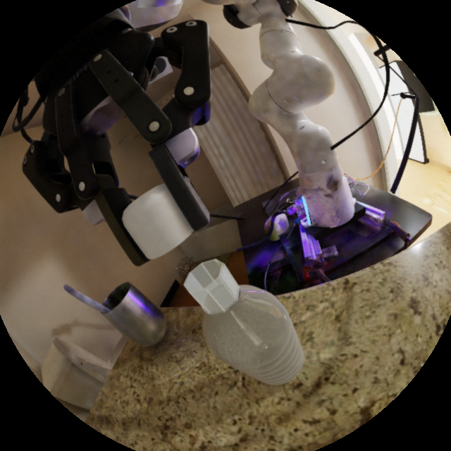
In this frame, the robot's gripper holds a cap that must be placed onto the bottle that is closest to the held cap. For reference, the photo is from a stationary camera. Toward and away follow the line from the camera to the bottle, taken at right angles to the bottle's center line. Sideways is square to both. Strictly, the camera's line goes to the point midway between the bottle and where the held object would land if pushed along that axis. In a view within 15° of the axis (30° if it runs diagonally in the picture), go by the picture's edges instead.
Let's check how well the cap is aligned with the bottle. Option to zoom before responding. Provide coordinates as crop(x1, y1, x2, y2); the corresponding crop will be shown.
crop(90, 180, 240, 330)
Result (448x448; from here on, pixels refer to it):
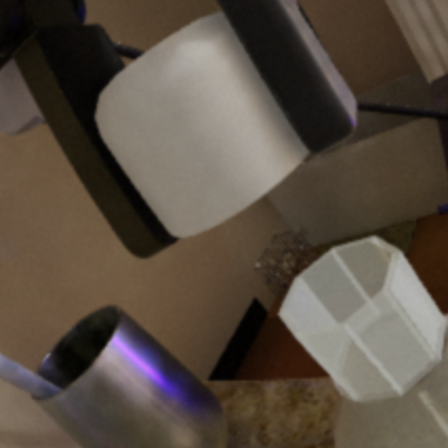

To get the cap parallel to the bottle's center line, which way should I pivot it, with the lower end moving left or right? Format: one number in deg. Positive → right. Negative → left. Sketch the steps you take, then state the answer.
Lower end at (243, 177)
20 mm back along its center line: (170, 67)
If it were straight, that would be at (171, 66)
The difference has a component of 1.4 px left
At about 6.8 px/mm, that's 1.4 / 6.8 = 0.2 mm
Its tail end leans asin(0.2 / 20) = 1° that way, so its lower end points right
Answer: -1

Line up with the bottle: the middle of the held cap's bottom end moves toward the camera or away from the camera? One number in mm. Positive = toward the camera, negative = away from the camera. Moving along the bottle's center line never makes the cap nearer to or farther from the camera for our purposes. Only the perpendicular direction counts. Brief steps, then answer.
Lower end at (243, 177), bottle at (337, 283)
Gap along the axis ≈ 22.4 mm
Pushed straight on, it lands at (319, 281)
Its miss has a component of 12.6 px away from the camera
Scale that way ≈ 3.02 px/mm
Offset = 12.6 / 3.02 = 4.2 mm
Answer: 4.2

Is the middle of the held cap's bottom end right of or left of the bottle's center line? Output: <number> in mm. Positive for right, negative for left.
-2.2

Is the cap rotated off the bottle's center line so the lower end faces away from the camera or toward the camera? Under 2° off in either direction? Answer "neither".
neither
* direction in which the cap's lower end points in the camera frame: [0.47, 0.81, 0.34]
